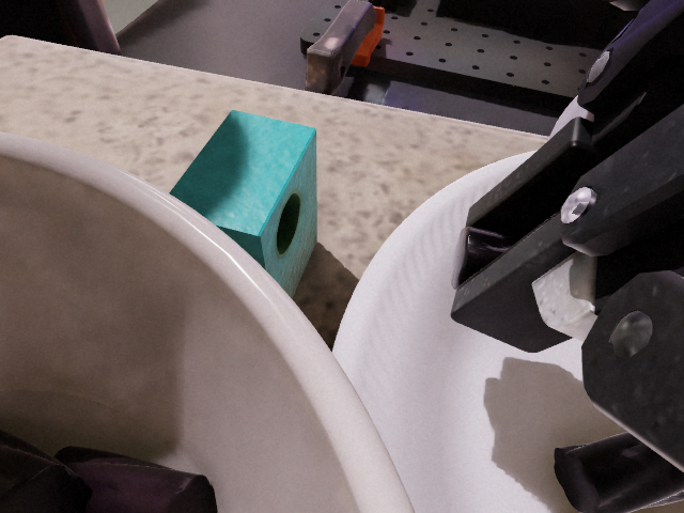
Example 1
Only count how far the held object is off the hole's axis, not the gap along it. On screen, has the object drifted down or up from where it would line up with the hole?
Up
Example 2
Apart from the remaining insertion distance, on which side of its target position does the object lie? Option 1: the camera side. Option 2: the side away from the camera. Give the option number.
1
